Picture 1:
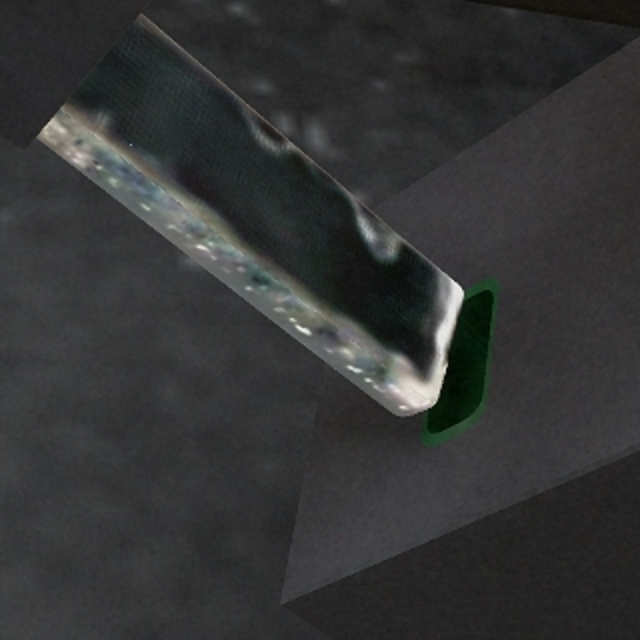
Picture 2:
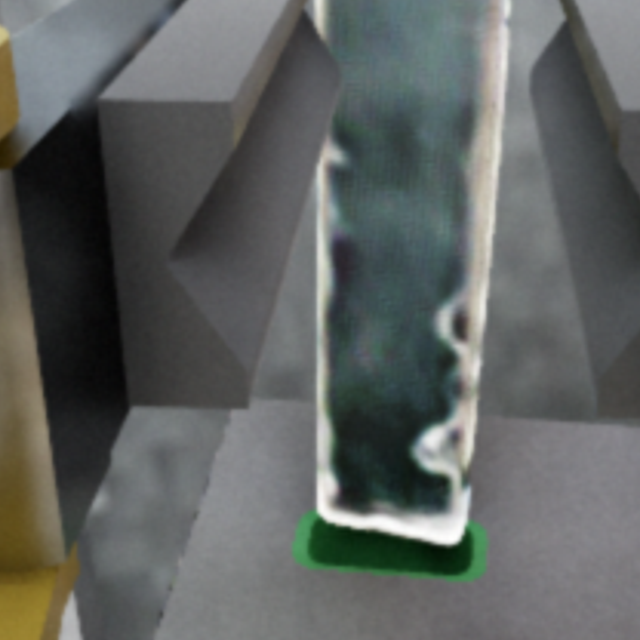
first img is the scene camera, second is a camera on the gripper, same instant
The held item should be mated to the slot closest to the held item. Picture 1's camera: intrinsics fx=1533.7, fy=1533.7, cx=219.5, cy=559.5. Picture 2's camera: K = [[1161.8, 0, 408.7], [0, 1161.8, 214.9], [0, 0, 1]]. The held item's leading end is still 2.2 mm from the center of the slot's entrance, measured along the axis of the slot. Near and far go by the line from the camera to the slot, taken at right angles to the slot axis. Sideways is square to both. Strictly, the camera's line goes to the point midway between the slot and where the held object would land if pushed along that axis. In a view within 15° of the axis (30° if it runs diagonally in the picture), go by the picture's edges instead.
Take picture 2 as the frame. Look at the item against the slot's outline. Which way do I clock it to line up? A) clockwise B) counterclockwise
B

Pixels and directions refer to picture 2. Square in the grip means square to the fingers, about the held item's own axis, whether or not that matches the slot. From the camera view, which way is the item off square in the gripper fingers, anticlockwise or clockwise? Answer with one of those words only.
clockwise

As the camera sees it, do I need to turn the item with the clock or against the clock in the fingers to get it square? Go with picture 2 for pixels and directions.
against

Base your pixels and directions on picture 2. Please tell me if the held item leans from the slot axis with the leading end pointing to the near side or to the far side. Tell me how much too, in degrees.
1 degree to the near side

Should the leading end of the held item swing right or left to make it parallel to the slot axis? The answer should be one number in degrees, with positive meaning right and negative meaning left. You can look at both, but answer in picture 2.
1

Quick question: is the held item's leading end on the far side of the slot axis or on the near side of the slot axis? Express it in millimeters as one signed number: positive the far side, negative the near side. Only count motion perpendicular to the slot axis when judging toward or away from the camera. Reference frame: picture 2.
2.0

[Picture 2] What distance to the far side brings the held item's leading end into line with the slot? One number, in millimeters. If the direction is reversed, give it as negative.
-2.0
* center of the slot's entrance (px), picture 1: (460, 360)
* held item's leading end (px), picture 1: (438, 357)
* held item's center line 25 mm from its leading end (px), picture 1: (311, 254)
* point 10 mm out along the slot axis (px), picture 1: (412, 320)
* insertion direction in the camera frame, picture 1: [0.73, 0.48, 0.48]
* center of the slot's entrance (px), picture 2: (390, 543)
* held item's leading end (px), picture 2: (392, 522)
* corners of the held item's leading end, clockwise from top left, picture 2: (330, 491), (468, 517), (458, 554), (315, 526)
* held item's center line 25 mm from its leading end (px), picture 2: (397, 384)
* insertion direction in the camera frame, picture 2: [-0.02, 0.86, 0.50]
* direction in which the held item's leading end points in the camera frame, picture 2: [-0.03, 0.87, 0.49]
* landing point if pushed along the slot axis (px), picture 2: (392, 533)
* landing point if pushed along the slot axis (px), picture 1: (449, 366)

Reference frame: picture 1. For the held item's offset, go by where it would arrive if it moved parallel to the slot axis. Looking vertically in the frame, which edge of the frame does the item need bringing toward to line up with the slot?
The top edge

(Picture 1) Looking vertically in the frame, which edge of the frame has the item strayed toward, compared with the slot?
The bottom edge
